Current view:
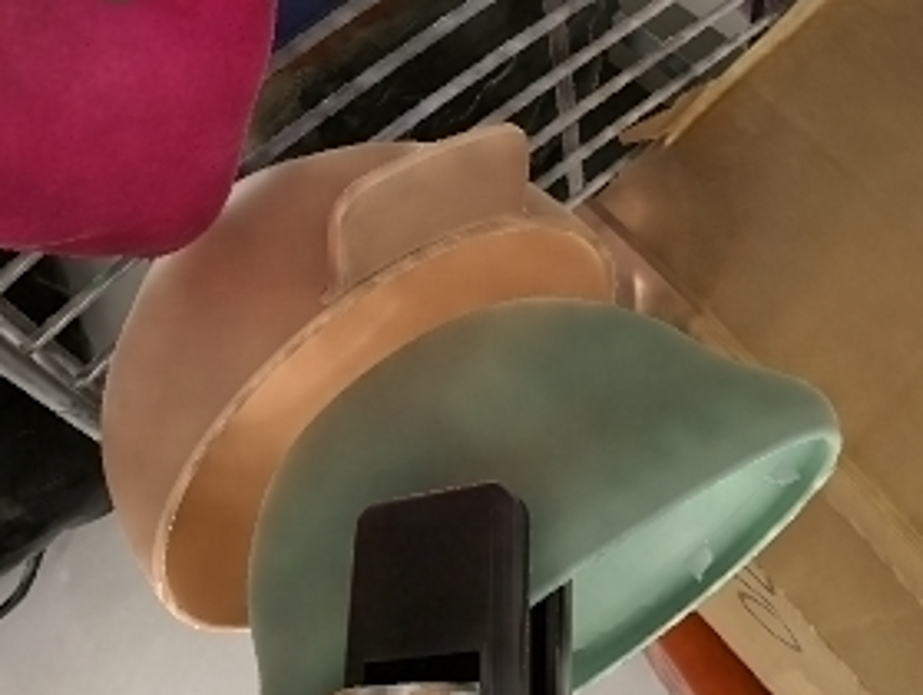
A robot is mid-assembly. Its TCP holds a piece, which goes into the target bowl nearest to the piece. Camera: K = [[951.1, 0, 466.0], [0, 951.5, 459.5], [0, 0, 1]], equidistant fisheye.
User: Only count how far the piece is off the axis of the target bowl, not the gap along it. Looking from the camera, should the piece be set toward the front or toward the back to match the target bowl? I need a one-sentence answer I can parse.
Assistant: It should be set toward the back.
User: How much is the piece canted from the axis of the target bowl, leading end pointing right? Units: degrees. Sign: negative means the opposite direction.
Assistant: 6
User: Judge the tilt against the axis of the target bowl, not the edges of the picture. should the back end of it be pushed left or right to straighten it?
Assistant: right
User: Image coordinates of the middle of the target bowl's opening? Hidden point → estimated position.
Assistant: (406, 448)
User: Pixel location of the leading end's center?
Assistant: (434, 436)
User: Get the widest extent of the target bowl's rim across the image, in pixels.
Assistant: 543
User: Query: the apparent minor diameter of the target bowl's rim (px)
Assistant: 228
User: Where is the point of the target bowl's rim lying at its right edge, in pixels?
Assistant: (610, 275)
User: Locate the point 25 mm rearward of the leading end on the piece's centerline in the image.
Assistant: (504, 536)
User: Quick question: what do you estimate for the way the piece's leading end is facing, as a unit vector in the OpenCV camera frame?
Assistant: [-0.54, -0.76, 0.36]
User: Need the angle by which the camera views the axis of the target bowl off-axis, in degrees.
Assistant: 67
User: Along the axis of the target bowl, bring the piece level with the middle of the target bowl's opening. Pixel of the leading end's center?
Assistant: (414, 413)
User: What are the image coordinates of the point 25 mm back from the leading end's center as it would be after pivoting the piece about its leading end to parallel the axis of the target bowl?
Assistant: (514, 528)
